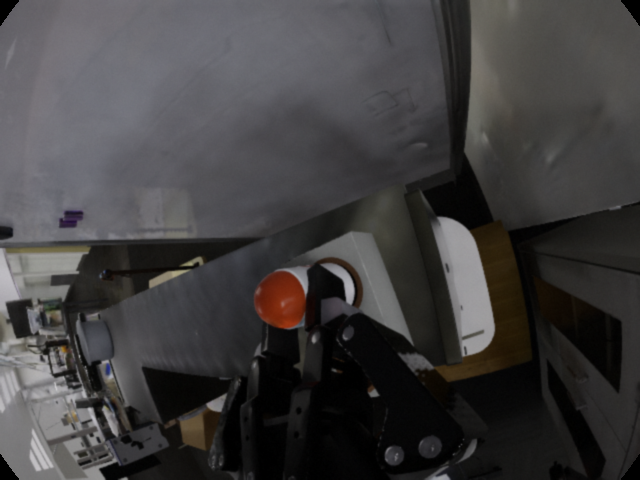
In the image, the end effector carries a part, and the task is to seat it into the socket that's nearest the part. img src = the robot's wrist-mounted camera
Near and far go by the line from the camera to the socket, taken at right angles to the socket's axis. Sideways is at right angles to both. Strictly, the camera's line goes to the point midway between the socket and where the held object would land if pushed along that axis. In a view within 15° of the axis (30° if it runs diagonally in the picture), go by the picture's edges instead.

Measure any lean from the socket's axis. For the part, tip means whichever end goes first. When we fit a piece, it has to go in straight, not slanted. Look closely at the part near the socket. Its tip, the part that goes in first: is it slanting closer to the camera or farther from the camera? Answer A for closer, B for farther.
A
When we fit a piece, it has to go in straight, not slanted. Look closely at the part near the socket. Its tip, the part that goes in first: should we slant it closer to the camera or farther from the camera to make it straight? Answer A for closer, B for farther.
B
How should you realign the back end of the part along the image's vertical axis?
Tilt it down
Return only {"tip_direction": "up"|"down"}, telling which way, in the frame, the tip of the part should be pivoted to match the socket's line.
{"tip_direction": "up"}
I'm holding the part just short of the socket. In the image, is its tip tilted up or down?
Down
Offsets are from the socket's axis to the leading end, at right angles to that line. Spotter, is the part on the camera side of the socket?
Yes
